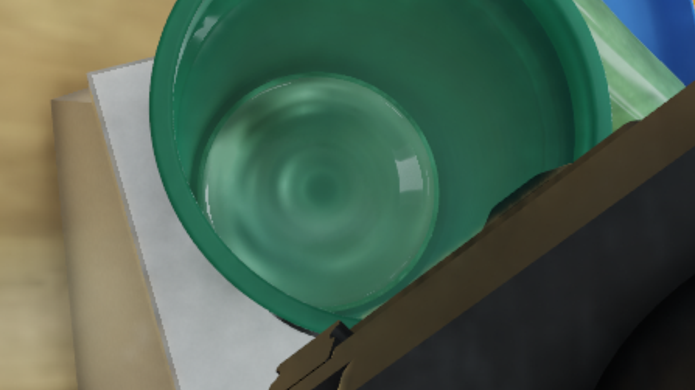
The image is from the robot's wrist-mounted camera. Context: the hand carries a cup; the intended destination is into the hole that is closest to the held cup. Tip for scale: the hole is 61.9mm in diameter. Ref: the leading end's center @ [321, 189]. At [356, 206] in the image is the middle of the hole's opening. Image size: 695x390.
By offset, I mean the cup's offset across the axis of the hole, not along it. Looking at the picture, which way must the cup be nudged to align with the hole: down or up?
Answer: Down

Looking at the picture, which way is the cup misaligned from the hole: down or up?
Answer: Up

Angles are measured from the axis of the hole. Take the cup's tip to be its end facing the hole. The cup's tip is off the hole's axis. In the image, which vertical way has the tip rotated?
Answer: Down

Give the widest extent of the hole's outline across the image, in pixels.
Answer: 266

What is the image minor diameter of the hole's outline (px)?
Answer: 260

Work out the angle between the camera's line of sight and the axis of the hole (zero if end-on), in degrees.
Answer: 13

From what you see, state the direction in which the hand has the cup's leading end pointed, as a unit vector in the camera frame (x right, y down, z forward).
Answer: [-0.26, 0.27, 0.93]

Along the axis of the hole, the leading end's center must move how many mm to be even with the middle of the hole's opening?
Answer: Unclear when looking along the axis: roughly 0 to 23 mm. A look from the side would settle it.

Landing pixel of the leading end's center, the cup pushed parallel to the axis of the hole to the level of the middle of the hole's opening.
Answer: [320, 190]

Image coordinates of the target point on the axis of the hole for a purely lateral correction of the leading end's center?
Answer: [357, 205]
